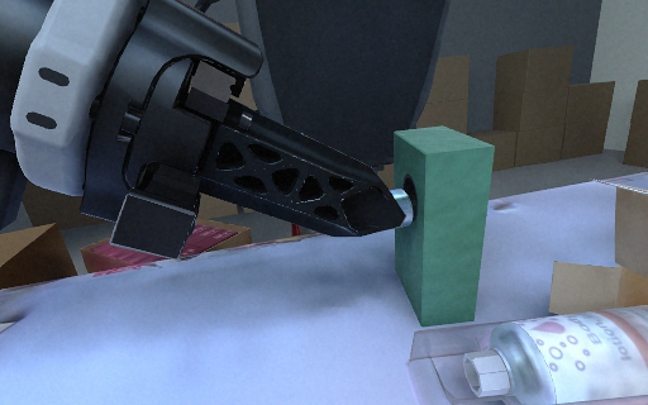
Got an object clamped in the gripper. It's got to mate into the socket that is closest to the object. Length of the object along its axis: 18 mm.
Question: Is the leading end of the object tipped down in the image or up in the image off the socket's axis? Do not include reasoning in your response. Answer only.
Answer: up
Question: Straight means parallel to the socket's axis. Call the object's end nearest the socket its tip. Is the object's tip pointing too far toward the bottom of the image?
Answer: No
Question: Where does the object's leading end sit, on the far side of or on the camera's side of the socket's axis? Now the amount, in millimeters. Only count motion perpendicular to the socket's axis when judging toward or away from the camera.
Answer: 2.1 mm to the camera's side
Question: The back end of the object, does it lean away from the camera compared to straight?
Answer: No
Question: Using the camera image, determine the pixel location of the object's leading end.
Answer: [402, 207]
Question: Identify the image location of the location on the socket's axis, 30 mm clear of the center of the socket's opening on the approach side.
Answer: [344, 205]
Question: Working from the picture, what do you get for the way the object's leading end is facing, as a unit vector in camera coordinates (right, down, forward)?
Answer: [0.95, -0.19, 0.25]
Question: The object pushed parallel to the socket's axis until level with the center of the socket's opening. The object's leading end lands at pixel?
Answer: [412, 206]
